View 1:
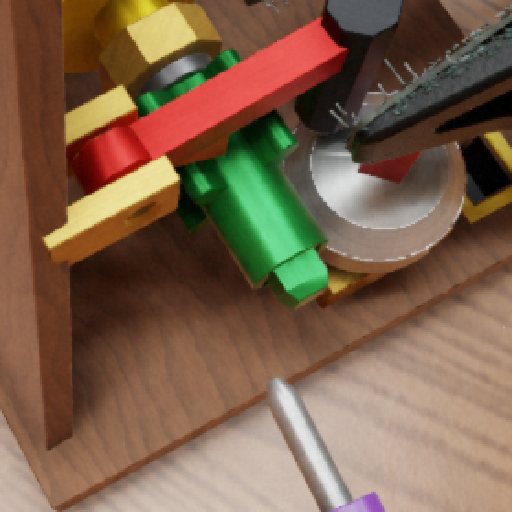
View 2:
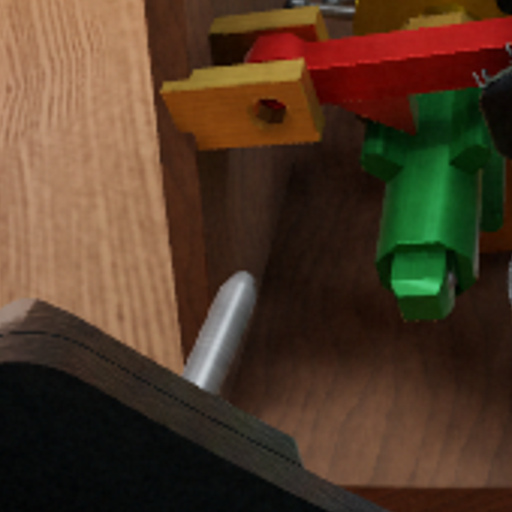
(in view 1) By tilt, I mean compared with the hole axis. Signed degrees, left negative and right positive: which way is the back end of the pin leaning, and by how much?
-5°
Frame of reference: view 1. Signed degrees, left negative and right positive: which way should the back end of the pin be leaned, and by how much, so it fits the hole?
+5°
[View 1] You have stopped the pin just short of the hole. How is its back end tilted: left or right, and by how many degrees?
Left, 5°
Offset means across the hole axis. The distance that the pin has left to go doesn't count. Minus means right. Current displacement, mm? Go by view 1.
-4.5 mm
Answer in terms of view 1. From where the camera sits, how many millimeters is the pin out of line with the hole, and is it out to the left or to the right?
4.5 mm, to the right
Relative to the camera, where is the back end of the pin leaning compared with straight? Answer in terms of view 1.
Toward the camera
